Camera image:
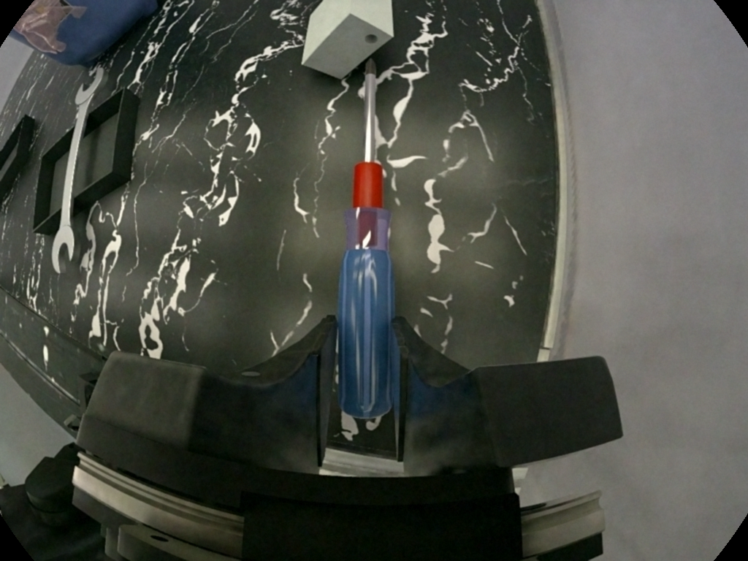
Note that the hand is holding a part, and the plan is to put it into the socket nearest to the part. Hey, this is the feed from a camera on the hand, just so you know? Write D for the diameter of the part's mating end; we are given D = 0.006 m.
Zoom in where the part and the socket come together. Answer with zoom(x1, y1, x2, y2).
zoom(320, 10, 420, 110)
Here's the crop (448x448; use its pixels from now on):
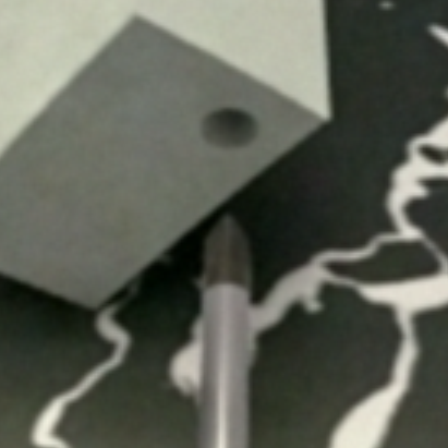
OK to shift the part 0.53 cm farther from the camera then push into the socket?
No. That move goes the wrong way. Move the part 0.53 cm closer to the camera. Then slide it straight in.
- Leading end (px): (228, 217)
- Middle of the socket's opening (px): (229, 128)
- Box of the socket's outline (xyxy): [198, 108, 259, 148]
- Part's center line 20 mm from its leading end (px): (225, 319)
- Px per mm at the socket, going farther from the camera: 4.8
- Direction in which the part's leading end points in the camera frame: [0.01, -1.00, 0.05]
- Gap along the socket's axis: 1.39 cm
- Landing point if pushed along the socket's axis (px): (228, 153)
